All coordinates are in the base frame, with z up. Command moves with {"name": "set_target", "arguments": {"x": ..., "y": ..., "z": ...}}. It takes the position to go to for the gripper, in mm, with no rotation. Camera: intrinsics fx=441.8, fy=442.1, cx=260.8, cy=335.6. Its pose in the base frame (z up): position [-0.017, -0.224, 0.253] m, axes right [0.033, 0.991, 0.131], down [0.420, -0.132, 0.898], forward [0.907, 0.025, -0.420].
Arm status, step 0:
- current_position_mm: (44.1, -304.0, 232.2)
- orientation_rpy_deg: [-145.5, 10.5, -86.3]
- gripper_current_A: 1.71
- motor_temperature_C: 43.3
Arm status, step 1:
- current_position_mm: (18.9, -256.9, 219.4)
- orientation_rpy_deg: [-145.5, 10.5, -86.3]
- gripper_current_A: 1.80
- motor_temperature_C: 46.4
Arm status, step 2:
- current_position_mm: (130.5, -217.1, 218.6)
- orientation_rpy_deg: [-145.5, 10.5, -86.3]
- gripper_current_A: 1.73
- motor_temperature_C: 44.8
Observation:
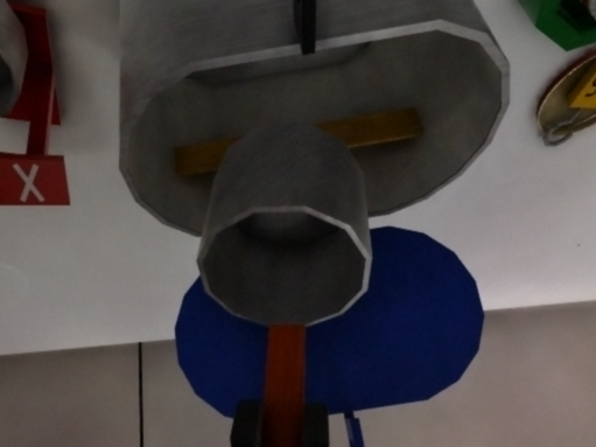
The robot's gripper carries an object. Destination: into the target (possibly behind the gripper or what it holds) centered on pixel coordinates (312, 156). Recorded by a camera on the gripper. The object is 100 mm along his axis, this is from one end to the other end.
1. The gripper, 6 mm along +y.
{"name": "set_target", "arguments": {"x": 130.5, "y": -211.1, "z": 218.6}}
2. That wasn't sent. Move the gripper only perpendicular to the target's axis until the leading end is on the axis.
{"name": "set_target", "arguments": {"x": 123.0, "y": -205.9, "z": 218.6}}
